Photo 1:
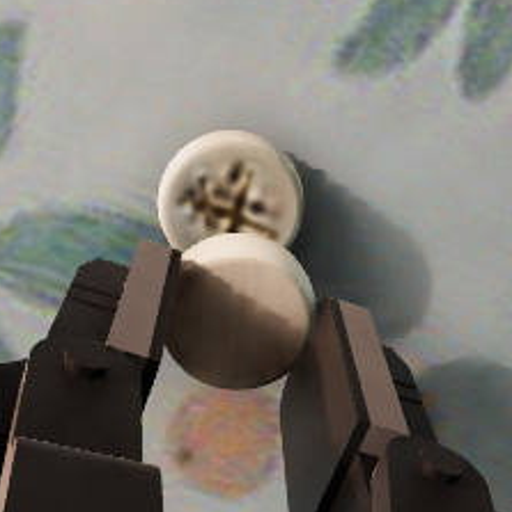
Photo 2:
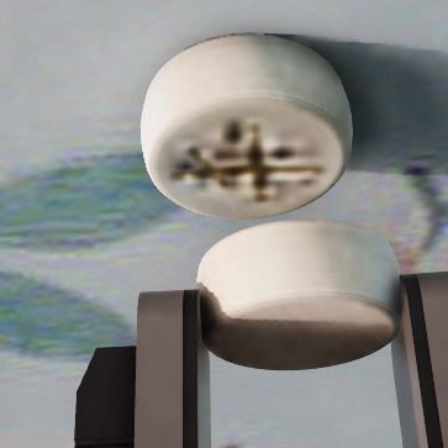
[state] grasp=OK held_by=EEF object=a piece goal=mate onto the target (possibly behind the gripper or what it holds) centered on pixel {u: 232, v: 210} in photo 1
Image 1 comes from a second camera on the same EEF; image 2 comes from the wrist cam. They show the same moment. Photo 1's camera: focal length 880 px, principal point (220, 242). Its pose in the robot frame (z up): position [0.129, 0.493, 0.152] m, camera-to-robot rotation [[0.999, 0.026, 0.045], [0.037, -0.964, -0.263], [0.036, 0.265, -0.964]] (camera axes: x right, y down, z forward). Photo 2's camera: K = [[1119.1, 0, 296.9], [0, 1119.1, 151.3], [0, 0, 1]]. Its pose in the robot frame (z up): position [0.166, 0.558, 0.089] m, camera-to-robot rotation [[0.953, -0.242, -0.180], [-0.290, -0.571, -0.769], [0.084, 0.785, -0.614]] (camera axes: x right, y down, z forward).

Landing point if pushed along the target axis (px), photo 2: (292, 224)
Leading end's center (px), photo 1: (237, 298)
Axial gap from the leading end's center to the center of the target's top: 5.3 mm
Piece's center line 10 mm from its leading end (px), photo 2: (302, 337)

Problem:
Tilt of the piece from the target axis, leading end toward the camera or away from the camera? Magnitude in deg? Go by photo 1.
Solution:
Toward, 6.0°

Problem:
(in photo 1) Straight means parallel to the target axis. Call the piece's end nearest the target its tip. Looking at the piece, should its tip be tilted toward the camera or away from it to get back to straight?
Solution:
away

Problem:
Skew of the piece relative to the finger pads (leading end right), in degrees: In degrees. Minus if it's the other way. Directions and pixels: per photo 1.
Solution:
-0.3

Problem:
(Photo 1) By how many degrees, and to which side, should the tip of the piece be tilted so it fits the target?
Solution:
4.0° to the left

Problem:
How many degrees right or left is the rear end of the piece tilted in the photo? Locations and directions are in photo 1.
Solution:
4.0° left.

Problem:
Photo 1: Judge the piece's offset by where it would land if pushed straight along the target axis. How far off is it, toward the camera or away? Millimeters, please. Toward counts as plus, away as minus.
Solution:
-13.5 mm

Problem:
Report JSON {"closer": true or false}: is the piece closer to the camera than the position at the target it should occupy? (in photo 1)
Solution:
{"closer": false}
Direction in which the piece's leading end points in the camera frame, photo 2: [-0.07, -0.86, 0.51]
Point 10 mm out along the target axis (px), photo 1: (235, 224)
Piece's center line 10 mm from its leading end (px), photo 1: (237, 326)
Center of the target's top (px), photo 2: (249, 164)
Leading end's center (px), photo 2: (296, 260)
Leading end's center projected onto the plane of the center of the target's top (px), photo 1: (235, 287)
